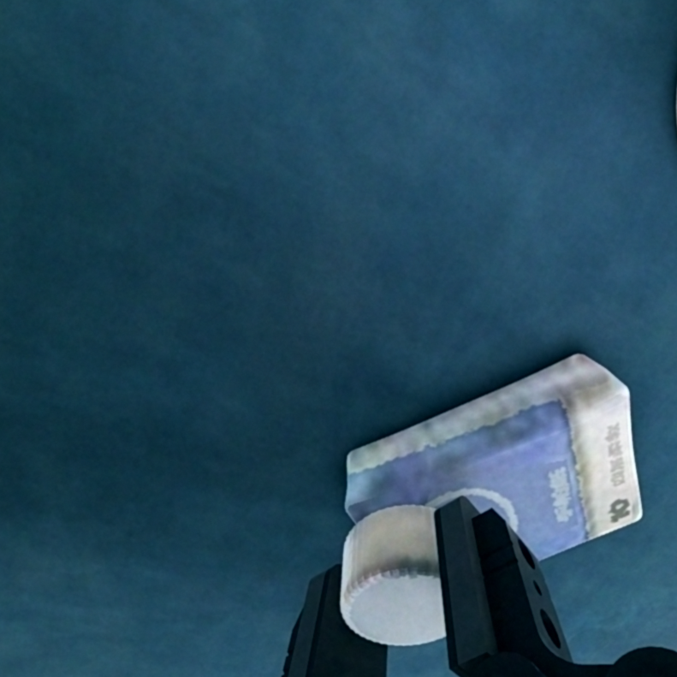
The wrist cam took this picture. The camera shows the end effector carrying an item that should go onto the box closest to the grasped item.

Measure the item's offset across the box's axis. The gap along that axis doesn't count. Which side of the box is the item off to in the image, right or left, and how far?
Left, 27.5 mm

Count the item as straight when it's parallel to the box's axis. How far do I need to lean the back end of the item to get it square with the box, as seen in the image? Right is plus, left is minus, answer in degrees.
6°

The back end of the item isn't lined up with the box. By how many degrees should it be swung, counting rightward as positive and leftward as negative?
+6°

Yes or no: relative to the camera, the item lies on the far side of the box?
No

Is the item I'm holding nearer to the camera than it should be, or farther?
It's nearer than it should be.

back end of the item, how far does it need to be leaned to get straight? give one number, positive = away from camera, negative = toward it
+2°

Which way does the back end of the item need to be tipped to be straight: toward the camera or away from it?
The back end needs to be tipped away from the camera.

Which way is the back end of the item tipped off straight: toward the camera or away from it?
The back end is tipped toward the camera.
